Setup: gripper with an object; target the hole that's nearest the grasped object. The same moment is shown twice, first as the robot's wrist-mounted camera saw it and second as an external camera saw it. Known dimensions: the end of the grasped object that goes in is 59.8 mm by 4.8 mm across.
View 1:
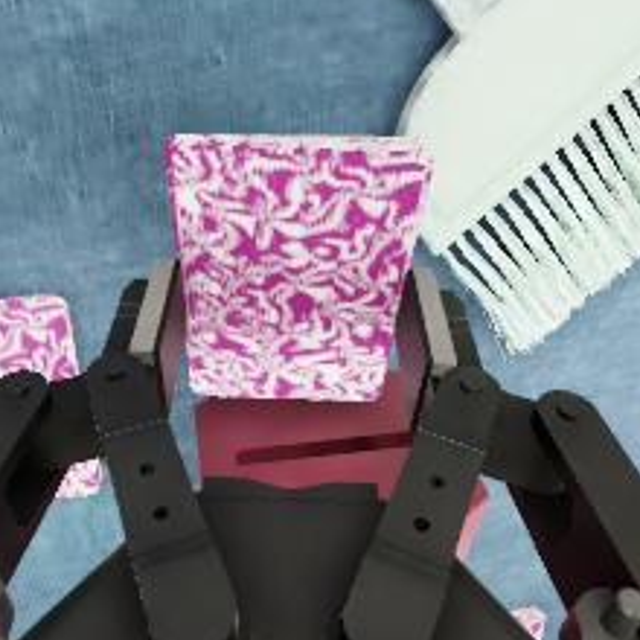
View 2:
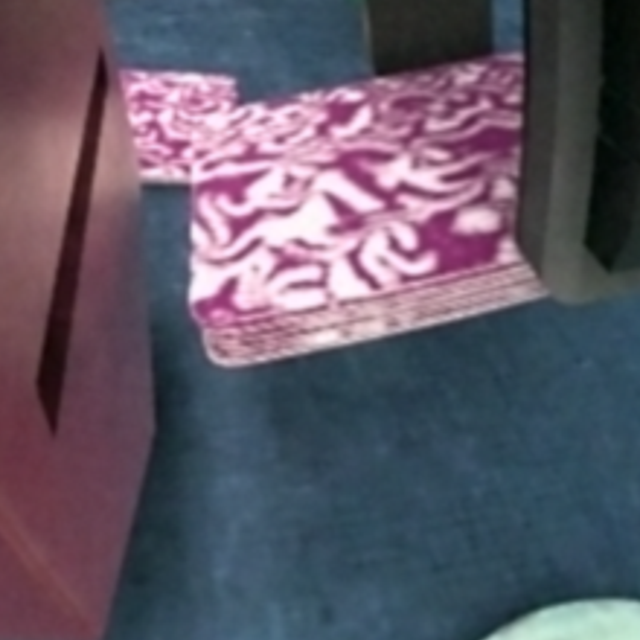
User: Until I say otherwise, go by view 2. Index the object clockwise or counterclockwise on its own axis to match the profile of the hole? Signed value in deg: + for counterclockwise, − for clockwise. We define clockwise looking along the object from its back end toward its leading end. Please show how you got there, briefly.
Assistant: Across its leading end, its midline runs from (188, 195) to (196, 224)
Matched to the hole, that would run from (188, 196) to (196, 222)
So it's rolled about 10° clockwise
So: 10
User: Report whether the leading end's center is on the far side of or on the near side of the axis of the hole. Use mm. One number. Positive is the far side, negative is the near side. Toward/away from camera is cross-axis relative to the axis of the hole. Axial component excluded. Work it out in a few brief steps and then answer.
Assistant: View 2: leading end at (192, 209), hole at (83, 183)
View 1: leading end at (286, 393), hole at (333, 447)
Let g be the gap along the axis, d the offset away from view 2's camera, and s the offset downward in view 2
s ≈ 4.8 mm
In view 2 it looks 13.9 mm out along the axis: 0.98 g + 0.22 d - 0.01 s = 13.9
In view 1 it looks -16.9 mm across the axis (right is positive): -0.96 d + 0.29 s = -16.9
Solving: g = 10.0 mm, d = 19.1 mm
So: 19.1
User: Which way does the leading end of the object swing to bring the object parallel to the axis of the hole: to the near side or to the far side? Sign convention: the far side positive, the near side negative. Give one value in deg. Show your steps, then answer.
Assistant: If it were straight, the object would be seen about 86° from end-on
It's seen about 84° from end-on
Its back end leans 86 - 84 = 2° to the near side, so its leading end points to the far side
So: -2
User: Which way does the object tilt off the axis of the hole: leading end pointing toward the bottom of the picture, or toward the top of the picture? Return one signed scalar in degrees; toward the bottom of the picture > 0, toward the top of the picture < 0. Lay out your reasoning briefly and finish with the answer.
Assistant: Leading end at (192, 209)
30 mm back along its center line: (410, 163)
If it were straight, that would be at (411, 183)
The difference has a component of 19.9 px toward the top of the picture
At about 7.52 px/mm, that's 19.9 / 7.52 = 2.6 mm
Its back end leans asin(2.6 / 30) = 5° that way, so its leading end points toward the bottom of the picture
So: 5
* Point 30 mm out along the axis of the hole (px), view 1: (342, 379)
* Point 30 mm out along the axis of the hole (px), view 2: (360, 148)
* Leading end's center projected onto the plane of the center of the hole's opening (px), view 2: (118, 218)
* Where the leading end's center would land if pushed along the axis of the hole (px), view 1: (285, 415)
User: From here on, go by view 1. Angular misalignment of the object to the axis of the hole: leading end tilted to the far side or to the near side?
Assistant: Far side
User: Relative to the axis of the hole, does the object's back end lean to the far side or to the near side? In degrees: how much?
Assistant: Near side, 5°
